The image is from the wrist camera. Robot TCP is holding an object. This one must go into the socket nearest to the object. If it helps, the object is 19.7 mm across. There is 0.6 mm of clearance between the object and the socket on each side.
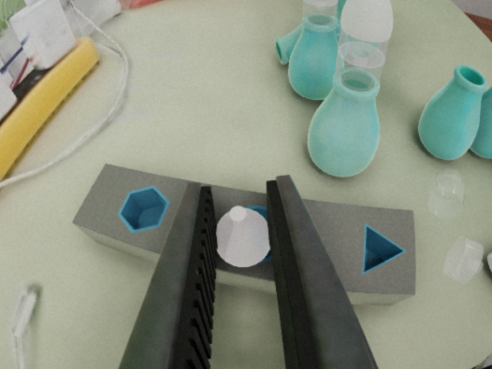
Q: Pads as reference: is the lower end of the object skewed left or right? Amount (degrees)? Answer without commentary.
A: right, 1.4 deg
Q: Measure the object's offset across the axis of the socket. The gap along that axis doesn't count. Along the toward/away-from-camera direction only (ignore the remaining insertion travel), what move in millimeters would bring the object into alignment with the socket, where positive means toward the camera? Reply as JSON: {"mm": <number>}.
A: {"mm": -3.5}
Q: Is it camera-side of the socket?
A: Yes.
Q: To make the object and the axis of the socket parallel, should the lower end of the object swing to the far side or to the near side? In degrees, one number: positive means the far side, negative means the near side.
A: -3.9
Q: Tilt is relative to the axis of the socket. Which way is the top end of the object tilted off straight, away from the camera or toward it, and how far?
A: Toward the camera, 3.9 degrees
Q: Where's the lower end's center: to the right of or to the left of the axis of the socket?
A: left
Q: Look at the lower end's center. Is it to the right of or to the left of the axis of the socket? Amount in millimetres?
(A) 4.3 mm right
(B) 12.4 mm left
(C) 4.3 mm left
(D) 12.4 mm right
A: C
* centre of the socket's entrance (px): (254, 233)
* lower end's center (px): (243, 241)
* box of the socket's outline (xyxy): [226, 208, 283, 260]
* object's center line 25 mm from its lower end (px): (238, 214)
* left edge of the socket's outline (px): (226, 237)
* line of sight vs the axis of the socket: 22.5 deg
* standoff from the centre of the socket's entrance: 2.8 mm
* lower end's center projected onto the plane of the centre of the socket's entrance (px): (244, 243)
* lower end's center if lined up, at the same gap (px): (254, 230)
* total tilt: 3.9 deg
